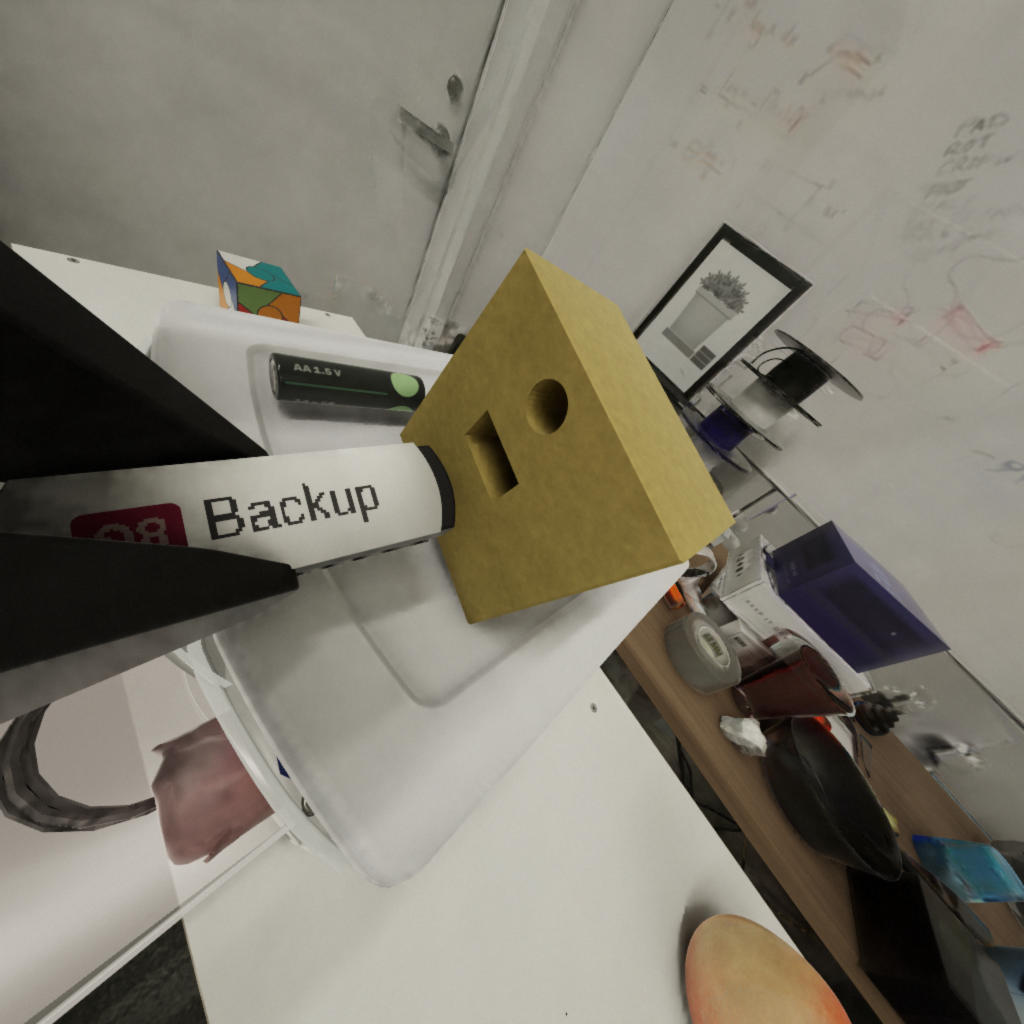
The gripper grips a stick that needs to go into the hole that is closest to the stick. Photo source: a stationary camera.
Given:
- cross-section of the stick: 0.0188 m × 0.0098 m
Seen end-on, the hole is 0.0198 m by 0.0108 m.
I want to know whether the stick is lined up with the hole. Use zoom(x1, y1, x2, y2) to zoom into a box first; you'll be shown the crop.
zoom(40, 250, 640, 850)
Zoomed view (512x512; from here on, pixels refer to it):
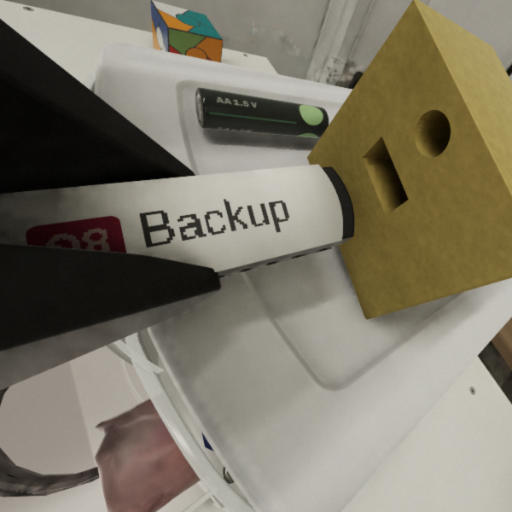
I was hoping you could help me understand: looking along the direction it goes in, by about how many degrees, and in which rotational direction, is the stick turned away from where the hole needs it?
5° clockwise
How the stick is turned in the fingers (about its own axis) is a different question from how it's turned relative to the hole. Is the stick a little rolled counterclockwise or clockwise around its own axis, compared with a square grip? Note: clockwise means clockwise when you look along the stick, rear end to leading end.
clockwise
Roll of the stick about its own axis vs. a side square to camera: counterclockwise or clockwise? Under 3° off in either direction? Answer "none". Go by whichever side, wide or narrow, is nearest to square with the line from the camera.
counterclockwise
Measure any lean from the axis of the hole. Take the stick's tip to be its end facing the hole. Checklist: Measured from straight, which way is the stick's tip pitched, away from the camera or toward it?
The tip is pitched 12° toward the camera.
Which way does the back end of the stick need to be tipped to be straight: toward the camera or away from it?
The back end needs to be tipped toward the camera.
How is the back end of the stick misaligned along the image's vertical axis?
Tilted down
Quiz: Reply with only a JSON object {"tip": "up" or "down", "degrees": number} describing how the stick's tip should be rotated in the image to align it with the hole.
{"tip": "down", "degrees": 4}
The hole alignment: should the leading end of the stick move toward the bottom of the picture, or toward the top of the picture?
up
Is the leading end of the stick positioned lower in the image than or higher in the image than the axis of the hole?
lower
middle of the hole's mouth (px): (383, 177)
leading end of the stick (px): (346, 204)
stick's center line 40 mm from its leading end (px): (137, 243)
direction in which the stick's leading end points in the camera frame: [0.82, -0.21, 0.53]
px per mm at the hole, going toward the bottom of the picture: 3.5
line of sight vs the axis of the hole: 48°
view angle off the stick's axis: 68°
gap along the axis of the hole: 13.7 mm
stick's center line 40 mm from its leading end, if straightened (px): (127, 230)
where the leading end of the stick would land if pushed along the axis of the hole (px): (386, 199)
